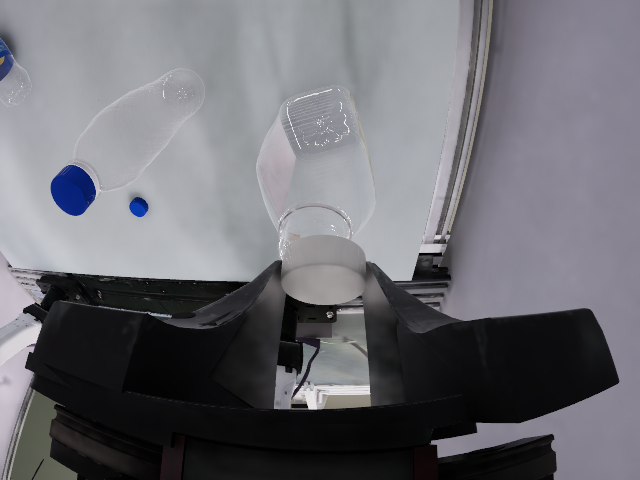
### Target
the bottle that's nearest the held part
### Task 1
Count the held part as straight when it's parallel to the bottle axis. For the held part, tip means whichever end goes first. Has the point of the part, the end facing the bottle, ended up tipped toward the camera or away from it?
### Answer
Toward the camera
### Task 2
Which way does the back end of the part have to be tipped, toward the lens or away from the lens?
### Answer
Toward the lens
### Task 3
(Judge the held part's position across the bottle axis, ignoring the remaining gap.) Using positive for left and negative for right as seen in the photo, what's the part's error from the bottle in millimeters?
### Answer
-5.6 mm
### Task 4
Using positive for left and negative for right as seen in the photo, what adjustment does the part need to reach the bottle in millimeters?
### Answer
+5.6 mm
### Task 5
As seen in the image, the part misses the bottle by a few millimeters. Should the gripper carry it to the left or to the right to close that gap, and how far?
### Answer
To the left, 5.6 mm
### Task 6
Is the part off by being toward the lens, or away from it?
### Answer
Toward the lens, 2.3 mm.
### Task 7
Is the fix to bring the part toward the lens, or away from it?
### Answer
Away from the lens, 2.3 mm.
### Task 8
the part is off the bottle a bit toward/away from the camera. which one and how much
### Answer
toward, 2.3 mm
